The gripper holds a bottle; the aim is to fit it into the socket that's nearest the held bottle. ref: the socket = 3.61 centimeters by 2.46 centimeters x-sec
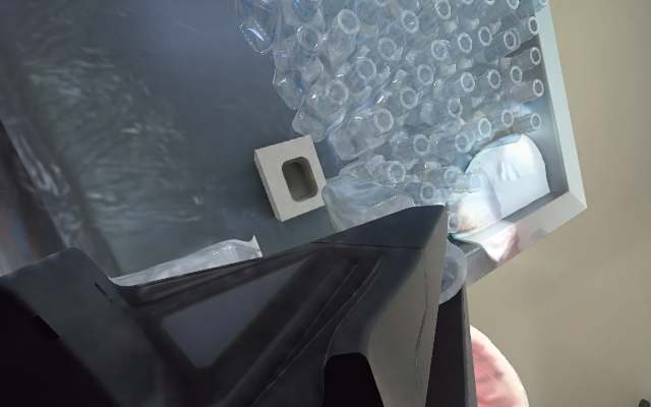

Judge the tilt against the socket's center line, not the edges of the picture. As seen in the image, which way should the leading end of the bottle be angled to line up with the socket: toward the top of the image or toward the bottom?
bottom
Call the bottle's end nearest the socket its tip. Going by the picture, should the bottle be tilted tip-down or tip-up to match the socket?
tip-down
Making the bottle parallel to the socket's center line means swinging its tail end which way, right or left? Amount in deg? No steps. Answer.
6° right
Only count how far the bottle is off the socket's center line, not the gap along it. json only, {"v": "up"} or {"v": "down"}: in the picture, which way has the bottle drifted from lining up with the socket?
{"v": "down"}
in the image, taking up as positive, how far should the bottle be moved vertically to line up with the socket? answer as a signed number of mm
+20.4 mm
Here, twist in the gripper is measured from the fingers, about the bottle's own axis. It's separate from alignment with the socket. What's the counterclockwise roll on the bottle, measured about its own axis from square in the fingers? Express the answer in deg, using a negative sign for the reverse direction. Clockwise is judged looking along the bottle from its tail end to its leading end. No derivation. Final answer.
-3
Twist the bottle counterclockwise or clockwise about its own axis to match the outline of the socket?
clockwise
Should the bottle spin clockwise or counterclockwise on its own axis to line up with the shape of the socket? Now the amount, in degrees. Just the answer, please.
5° clockwise
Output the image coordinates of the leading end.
(344, 205)
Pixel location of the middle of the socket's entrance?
(300, 179)
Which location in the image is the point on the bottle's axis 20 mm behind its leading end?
(356, 213)
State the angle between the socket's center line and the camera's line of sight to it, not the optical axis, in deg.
13
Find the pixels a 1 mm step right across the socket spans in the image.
1.2
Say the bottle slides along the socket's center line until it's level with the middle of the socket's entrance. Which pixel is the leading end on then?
(317, 203)
